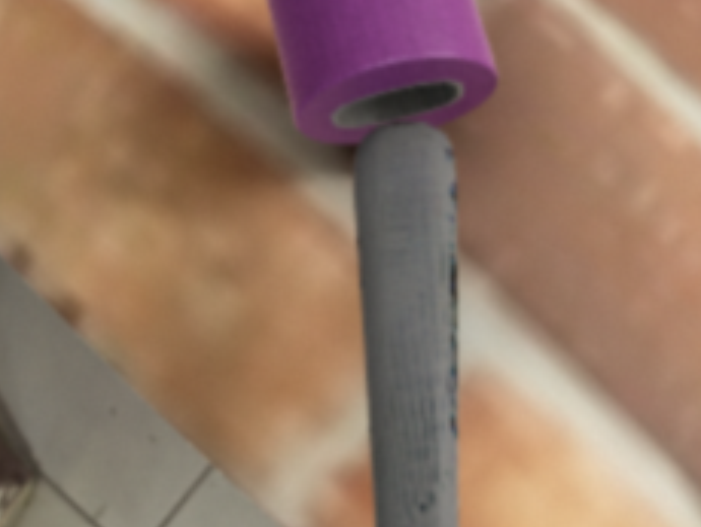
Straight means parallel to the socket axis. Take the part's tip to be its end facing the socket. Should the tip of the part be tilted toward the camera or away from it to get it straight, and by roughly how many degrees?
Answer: Toward the camera, 8°

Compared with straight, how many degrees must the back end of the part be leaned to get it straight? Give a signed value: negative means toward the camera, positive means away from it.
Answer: +8°

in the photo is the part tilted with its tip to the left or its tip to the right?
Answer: right
